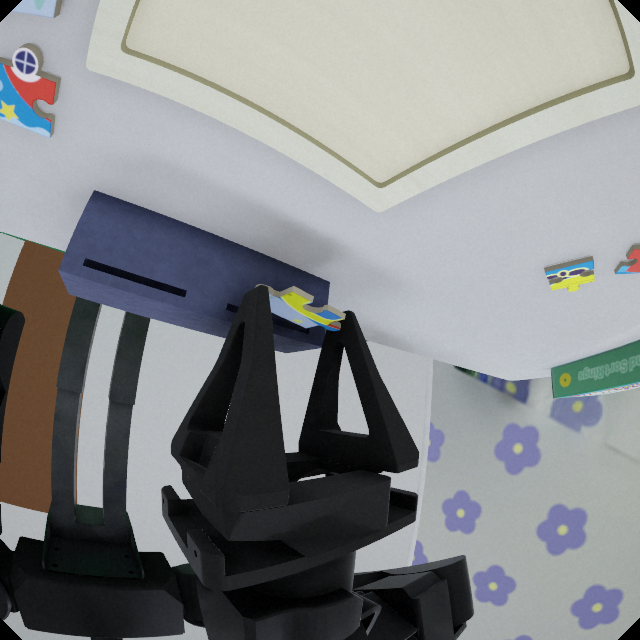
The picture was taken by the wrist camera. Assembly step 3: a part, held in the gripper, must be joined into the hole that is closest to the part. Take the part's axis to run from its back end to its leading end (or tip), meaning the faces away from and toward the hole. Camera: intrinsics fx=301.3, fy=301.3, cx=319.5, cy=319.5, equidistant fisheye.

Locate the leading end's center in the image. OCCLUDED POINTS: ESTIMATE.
[283, 315]
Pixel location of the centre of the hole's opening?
[270, 319]
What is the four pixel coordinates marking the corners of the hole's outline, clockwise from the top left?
[227, 303], [309, 328], [308, 334], [226, 309]
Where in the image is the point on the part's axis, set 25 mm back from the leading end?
[315, 305]
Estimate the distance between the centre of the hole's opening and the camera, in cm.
15.1 cm
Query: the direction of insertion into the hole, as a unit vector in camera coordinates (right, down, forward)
[-0.63, 0.17, 0.76]
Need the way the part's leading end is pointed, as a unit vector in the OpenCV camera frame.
[-0.64, 0.16, 0.75]
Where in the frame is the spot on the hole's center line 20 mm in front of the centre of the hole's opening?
[293, 312]
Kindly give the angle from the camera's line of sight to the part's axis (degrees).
35°
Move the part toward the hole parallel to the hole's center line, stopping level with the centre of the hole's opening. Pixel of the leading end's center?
[276, 317]
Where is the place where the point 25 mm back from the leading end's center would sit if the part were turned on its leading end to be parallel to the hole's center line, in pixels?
[315, 304]
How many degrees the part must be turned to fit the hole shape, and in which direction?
7° counterclockwise
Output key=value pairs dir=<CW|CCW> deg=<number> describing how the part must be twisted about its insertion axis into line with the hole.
dir=CCW deg=7
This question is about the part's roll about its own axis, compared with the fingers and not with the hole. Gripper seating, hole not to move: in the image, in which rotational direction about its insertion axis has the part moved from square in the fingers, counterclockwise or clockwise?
Clockwise
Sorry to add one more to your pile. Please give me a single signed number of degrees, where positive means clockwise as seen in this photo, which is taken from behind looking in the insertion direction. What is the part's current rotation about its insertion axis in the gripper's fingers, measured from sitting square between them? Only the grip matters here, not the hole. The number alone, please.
11
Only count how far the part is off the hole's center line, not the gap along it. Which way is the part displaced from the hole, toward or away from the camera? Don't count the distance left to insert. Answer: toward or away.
away
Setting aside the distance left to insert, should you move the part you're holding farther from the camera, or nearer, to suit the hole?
Nearer
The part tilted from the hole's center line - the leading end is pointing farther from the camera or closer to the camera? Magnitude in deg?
0°
